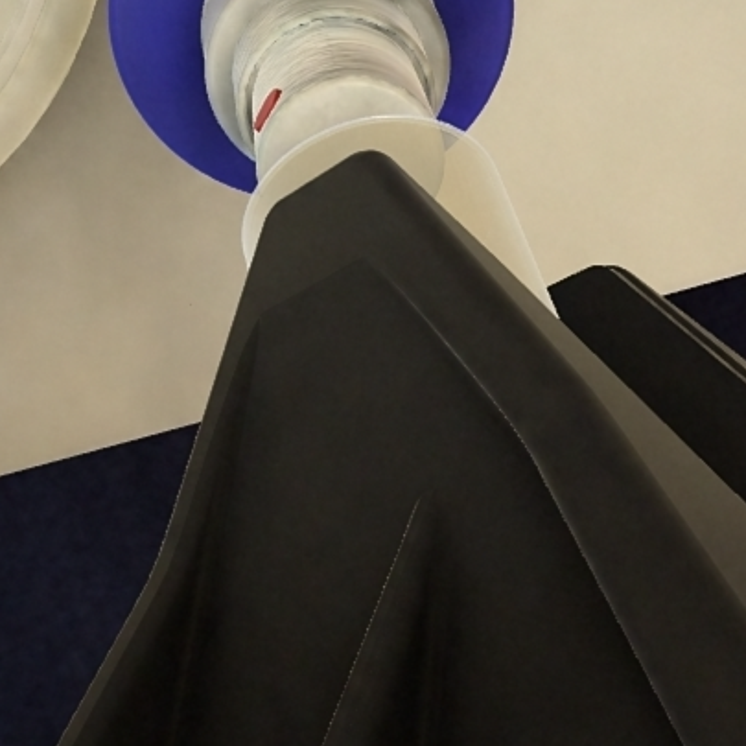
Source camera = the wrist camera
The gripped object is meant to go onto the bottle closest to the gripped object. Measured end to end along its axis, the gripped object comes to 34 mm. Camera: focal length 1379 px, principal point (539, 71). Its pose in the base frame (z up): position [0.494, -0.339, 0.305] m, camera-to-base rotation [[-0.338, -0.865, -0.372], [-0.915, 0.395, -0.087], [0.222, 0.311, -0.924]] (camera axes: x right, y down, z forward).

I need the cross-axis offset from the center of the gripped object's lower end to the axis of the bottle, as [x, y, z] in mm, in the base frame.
[0.5, 0.7, 0.0]
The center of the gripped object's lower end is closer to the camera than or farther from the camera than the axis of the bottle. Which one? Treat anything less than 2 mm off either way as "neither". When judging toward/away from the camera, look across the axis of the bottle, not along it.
neither
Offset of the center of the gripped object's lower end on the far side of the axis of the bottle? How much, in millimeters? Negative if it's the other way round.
0.4
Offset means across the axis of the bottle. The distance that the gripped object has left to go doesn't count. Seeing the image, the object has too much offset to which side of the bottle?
The right
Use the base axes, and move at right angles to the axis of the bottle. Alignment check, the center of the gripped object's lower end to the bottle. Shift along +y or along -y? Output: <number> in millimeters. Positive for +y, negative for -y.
0.7
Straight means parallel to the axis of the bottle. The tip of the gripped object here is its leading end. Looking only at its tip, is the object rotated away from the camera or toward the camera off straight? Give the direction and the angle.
Toward the camera, 17.2°
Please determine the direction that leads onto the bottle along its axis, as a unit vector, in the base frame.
[0.00, 0.00, -1.00]
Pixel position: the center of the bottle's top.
(352, 167)
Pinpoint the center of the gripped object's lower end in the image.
(375, 220)
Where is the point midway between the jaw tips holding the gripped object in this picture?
(452, 233)
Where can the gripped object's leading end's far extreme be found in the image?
(398, 310)
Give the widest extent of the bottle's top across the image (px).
191 px
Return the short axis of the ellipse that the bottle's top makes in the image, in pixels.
174 px
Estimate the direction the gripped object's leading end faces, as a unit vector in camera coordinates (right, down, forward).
[-0.29, -0.56, 0.77]
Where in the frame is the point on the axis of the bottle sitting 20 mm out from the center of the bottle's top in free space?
(377, 263)
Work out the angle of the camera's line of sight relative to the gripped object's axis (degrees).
42.3 degrees
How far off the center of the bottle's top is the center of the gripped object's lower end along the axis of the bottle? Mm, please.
11.5 mm
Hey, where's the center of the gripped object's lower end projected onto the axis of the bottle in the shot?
(366, 219)
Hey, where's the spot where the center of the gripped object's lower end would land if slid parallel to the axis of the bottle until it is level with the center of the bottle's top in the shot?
(361, 169)
